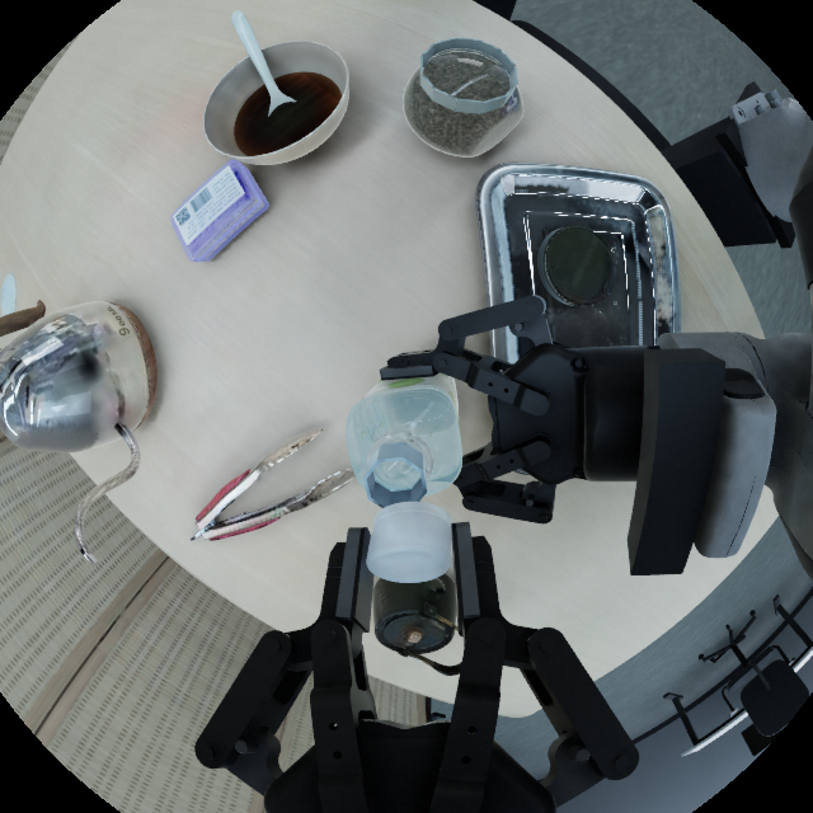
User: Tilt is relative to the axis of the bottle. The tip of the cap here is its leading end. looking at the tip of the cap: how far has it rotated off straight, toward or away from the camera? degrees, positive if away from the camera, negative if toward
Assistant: -22°
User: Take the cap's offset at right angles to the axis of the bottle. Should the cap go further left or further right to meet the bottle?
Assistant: left
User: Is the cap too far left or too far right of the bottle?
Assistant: right
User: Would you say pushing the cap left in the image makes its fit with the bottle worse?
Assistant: No
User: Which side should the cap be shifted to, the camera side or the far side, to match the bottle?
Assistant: The camera side, 10 mm.
